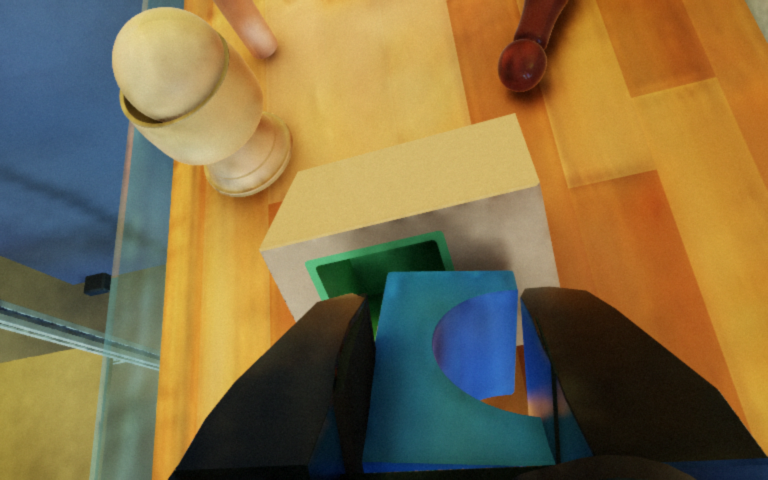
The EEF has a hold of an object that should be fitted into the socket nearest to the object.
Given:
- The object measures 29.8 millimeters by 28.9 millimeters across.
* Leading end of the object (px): (450, 322)
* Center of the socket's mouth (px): (392, 301)
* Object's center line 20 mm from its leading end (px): (451, 371)
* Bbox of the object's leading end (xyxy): [387, 268, 513, 370]
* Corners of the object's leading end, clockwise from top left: (387, 270), (513, 268), (510, 370), (393, 369)
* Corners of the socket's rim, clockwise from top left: (314, 266), (435, 239), (465, 333), (354, 354)
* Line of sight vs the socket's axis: 38°
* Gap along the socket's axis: 4.2 mm
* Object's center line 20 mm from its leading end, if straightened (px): (452, 382)

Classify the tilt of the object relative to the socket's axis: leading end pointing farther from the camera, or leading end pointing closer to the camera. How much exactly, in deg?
8° farther

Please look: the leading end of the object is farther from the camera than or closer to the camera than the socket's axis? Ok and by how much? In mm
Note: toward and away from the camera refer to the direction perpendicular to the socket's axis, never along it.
2.3 mm farther

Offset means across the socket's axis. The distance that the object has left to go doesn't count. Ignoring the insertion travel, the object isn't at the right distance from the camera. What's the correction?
Bring it closer to the camera.

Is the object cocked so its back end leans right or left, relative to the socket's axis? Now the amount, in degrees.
1° left

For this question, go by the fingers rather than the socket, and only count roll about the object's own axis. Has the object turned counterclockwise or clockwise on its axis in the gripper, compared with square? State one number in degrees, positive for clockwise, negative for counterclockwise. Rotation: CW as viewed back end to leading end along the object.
+5

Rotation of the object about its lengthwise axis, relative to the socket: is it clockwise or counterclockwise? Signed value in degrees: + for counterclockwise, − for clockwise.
-14

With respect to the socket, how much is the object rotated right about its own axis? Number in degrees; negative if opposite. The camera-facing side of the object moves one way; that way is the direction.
+14
